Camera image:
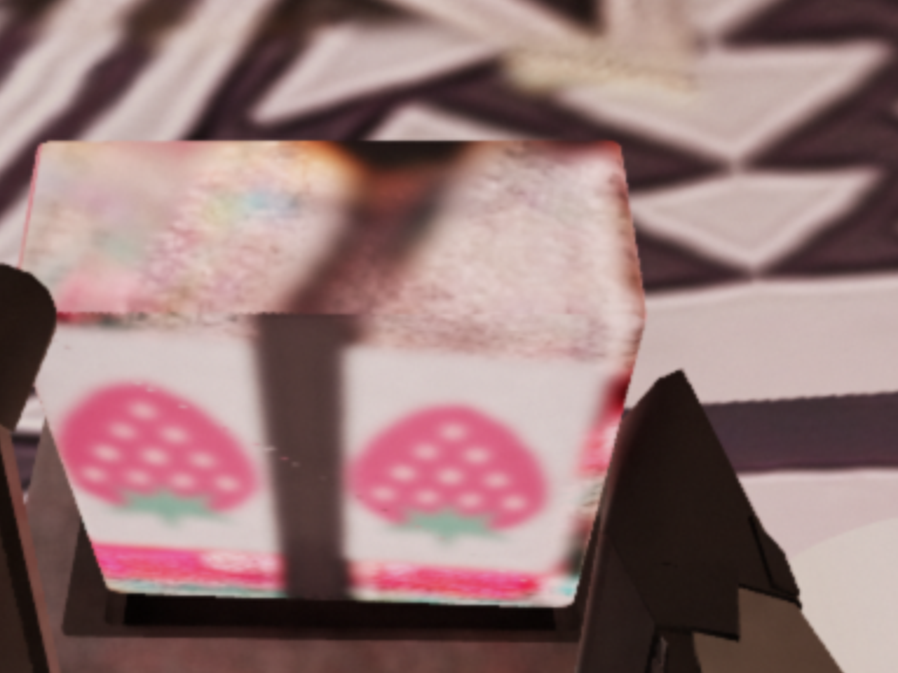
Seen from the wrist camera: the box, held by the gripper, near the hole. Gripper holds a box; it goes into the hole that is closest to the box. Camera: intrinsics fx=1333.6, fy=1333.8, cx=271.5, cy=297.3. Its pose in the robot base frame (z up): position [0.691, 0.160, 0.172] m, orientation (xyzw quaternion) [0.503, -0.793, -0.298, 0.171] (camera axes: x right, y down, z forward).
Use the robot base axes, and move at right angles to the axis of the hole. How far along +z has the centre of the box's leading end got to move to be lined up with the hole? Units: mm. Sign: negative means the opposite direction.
0.2
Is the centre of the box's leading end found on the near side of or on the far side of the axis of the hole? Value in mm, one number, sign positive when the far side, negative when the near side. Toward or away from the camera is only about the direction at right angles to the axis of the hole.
0.2
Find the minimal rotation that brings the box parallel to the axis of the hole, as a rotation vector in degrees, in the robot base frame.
[6, 14, 2]
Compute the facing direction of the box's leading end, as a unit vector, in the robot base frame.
[-0.86, 0.44, -0.26]
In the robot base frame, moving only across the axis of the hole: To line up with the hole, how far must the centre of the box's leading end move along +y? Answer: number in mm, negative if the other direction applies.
-0.2
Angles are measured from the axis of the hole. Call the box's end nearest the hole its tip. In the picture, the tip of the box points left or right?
left
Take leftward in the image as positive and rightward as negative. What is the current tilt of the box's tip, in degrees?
2.4°
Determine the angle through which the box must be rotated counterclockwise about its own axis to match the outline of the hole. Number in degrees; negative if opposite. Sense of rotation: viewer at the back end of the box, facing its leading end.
0.2
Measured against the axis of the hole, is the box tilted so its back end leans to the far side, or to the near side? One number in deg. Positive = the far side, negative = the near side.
-15.0
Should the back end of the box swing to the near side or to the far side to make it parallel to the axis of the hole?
Far side
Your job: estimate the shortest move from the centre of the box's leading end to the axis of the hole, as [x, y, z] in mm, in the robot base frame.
[-0.1, -0.2, 0.2]
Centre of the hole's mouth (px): (340, 561)
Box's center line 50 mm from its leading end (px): (368, 284)
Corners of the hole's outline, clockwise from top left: (121, 498), (558, 502), (581, 630), (103, 624)
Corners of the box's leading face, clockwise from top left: (121, 454), (557, 468), (572, 610), (106, 594)
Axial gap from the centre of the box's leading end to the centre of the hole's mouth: 5.6 mm
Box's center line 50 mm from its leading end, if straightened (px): (347, 181)
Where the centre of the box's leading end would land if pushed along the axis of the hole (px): (338, 560)
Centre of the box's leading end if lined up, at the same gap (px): (340, 531)
